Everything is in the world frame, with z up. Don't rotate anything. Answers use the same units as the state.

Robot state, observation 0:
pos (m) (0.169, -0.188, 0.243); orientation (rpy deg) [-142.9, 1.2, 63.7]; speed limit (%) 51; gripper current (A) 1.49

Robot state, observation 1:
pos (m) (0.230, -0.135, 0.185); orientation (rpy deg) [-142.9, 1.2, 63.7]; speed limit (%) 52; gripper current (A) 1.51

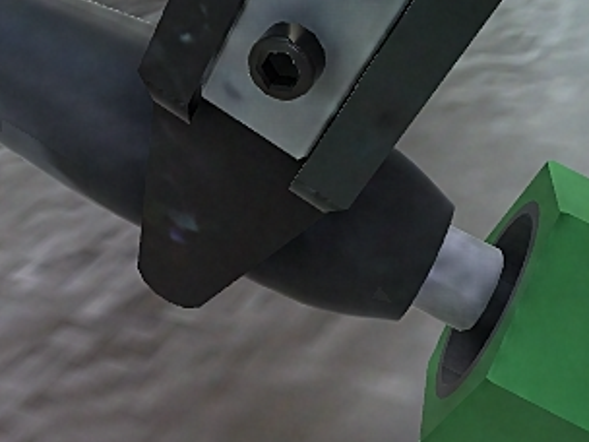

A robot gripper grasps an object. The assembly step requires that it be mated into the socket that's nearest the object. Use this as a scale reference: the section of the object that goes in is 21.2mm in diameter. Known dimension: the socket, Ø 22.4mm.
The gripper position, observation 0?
(0.169, -0.188, 0.243)
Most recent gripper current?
1.51 A
